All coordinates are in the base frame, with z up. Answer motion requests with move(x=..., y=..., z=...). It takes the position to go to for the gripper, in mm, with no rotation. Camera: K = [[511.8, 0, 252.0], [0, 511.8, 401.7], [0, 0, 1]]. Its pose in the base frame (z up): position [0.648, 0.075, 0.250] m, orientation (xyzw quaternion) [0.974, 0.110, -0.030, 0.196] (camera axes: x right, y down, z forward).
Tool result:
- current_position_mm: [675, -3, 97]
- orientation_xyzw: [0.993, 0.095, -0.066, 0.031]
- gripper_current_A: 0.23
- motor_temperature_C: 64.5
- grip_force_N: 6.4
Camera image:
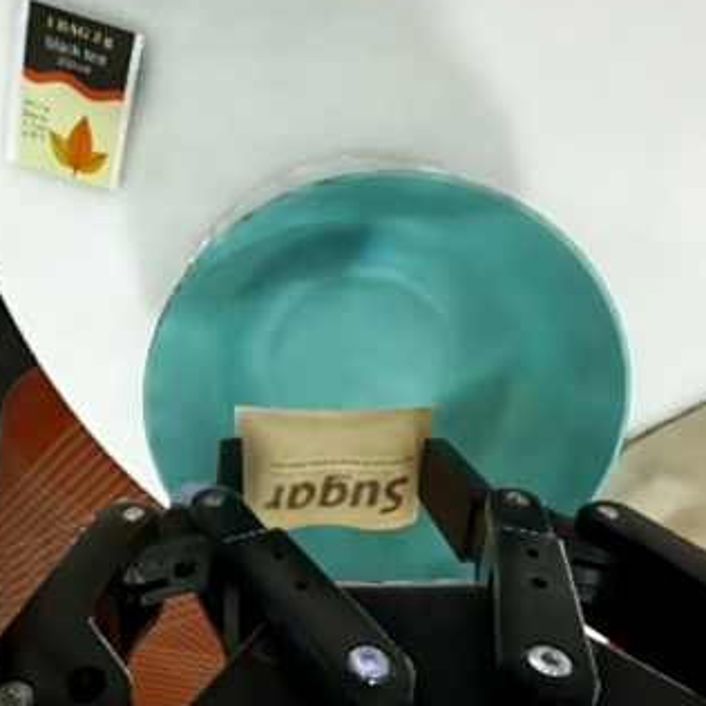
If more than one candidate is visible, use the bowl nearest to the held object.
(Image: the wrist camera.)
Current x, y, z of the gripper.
[675, -3, 97]
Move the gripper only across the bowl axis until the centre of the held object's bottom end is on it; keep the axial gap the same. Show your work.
Now at [675, -3, 97]
Move by [14, 11, 0]
x: 675 + 14 = 689
y: -3 + 11 = 8
z: 97 + 0 = 97
Final answer: move(x=689, y=8, z=97)
